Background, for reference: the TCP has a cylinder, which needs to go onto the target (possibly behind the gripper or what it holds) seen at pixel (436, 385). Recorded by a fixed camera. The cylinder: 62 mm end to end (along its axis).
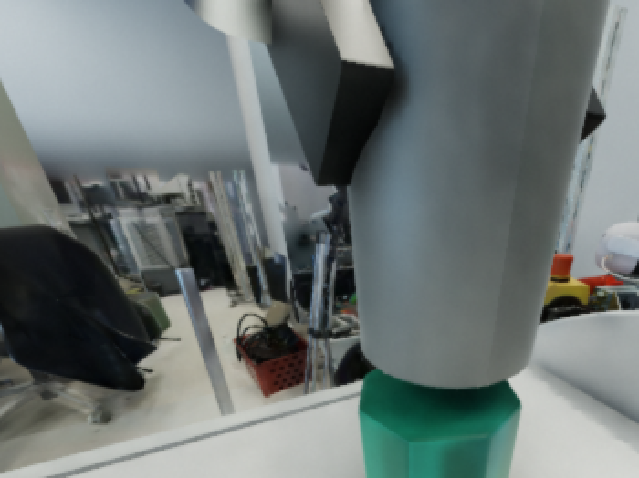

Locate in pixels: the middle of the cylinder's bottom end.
(444, 343)
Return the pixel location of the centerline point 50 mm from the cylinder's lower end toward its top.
(460, 102)
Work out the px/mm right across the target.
3.9
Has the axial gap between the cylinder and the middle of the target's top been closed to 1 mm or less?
no
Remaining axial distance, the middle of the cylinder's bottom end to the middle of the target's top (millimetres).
8.9 mm
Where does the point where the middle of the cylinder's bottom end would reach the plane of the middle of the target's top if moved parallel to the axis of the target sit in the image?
(443, 372)
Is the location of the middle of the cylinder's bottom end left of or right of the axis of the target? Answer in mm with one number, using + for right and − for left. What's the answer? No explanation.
+1.6
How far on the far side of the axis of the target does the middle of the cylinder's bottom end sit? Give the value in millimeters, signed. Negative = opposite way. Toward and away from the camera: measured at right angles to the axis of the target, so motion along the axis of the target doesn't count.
+6.8
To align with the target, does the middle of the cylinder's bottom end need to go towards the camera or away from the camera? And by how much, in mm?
towards, 6.8 mm
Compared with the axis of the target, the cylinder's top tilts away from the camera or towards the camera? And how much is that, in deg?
towards, 1°
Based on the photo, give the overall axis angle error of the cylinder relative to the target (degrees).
2°
